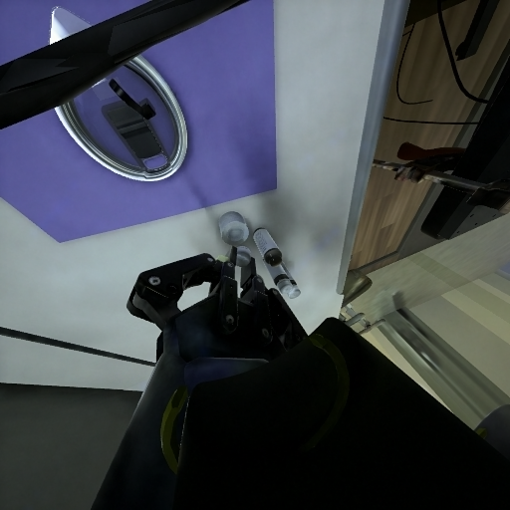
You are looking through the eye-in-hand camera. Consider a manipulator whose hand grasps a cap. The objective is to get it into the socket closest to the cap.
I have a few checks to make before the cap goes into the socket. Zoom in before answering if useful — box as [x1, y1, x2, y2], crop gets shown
[180, 200, 280, 300]
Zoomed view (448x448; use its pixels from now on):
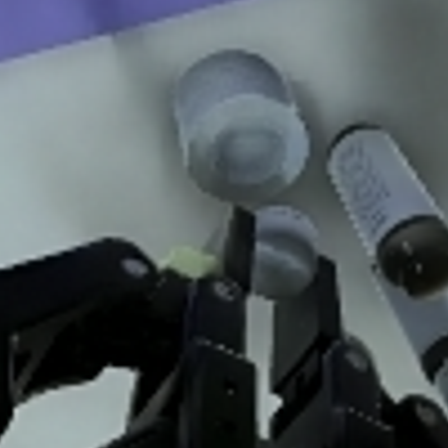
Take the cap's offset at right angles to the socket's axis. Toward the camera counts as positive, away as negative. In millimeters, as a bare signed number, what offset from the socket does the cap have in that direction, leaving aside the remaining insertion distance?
-10.3
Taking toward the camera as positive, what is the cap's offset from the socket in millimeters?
-10.3 mm
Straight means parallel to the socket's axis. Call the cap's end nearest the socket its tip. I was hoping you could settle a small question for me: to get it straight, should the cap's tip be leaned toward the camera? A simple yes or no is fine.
Yes
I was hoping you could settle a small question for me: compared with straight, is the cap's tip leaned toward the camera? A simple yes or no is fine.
No
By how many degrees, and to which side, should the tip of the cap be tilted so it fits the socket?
11.7° to the left
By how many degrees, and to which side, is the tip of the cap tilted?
11.7° to the right
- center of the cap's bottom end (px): (278, 240)
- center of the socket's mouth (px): (249, 153)
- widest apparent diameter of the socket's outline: 77 px
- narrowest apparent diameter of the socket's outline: 65 px
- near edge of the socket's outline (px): (237, 121)
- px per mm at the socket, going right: 3.5
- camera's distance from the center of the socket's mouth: 20.0 cm
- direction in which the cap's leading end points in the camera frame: [-0.04, -0.53, 0.85]
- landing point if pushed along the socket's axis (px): (257, 181)
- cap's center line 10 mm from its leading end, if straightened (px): (286, 264)
